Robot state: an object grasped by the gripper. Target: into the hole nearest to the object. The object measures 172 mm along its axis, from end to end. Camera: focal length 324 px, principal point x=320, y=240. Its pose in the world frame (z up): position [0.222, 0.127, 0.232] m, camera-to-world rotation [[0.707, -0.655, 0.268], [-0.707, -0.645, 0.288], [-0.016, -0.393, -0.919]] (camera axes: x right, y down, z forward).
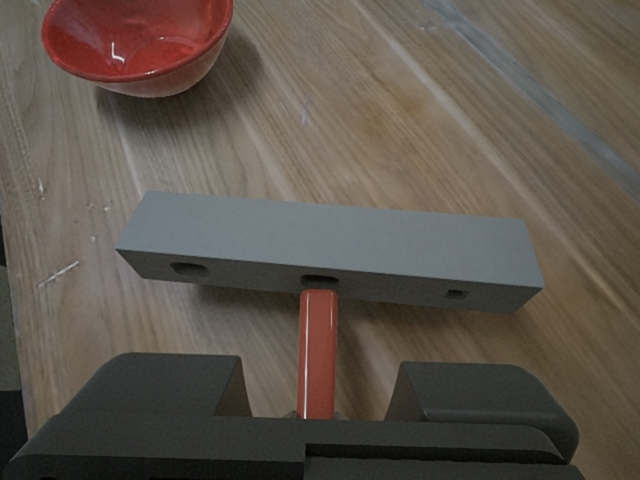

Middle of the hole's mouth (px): x=319, y=282
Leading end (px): x=319, y=291
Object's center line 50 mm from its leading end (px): x=316, y=391
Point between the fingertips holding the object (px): x=313, y=419
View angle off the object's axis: 64°
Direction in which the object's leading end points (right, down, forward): [0.03, -0.82, 0.58]
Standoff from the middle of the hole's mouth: 3.8 mm
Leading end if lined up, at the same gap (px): x=318, y=288
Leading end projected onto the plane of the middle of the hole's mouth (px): x=320, y=285

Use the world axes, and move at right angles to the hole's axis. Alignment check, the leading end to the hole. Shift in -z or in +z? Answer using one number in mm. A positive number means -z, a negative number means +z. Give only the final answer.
-4.0

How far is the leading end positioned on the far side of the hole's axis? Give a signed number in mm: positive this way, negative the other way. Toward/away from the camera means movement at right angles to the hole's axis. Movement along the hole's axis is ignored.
+4.1

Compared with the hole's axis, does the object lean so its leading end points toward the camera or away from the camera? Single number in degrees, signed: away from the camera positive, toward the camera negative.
0

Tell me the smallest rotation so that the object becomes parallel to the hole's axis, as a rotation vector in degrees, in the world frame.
[-1, 0, -5]

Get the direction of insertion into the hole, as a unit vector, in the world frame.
[0.76, 0.61, -0.22]
